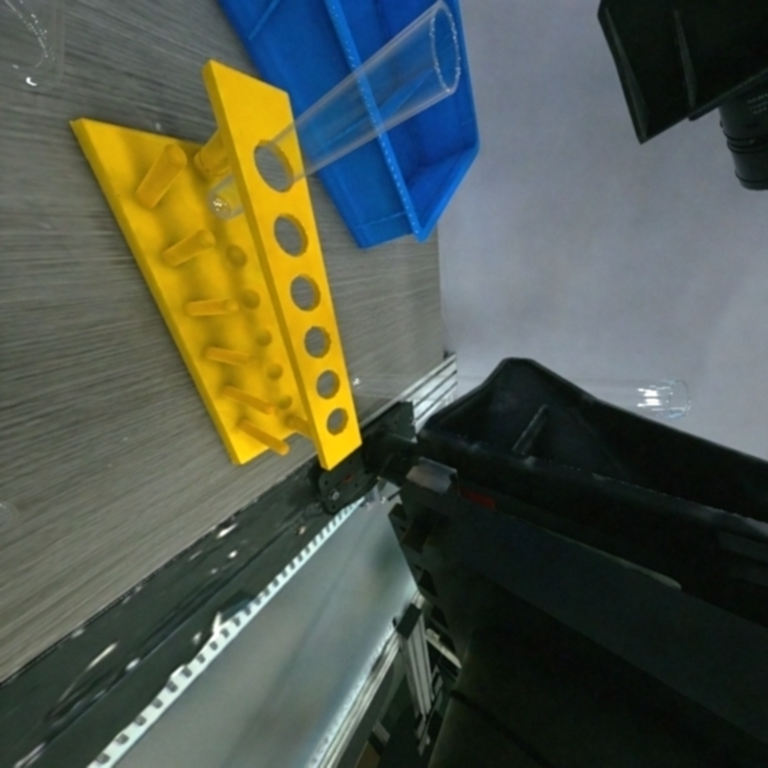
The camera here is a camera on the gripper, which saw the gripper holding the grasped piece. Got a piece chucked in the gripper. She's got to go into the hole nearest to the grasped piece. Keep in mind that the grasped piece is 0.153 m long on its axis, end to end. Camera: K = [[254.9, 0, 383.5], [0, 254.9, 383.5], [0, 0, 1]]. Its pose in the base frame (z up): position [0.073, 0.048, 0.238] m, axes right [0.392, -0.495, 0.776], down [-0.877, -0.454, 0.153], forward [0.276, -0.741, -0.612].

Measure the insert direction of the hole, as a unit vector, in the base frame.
[0.00, 0.00, -1.00]
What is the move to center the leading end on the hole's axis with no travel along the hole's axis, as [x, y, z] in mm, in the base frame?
[-3.0, -3.0, 0.0]
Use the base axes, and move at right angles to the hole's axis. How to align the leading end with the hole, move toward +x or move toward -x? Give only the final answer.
-x
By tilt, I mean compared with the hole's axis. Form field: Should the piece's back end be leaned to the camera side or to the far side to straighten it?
The back end should be leaned 8° to the camera side.
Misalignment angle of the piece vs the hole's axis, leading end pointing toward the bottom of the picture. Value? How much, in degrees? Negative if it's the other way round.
+8
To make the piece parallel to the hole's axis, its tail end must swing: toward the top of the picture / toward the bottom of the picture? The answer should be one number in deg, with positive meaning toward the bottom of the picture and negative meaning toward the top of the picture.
+8
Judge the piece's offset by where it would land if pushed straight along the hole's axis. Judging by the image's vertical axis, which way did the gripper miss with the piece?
Up
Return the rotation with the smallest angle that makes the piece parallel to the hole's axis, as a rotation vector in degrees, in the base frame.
[-5, -10, 0]
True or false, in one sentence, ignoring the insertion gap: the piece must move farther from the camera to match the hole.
True, it must move farther from the camera.
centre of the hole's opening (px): (328, 384)
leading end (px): (351, 384)
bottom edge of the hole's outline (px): (325, 399)
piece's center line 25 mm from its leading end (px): (384, 385)
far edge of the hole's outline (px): (339, 386)
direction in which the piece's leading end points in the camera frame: [-0.88, -0.04, 0.48]
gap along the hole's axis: 24.4 mm
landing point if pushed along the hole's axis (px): (328, 379)
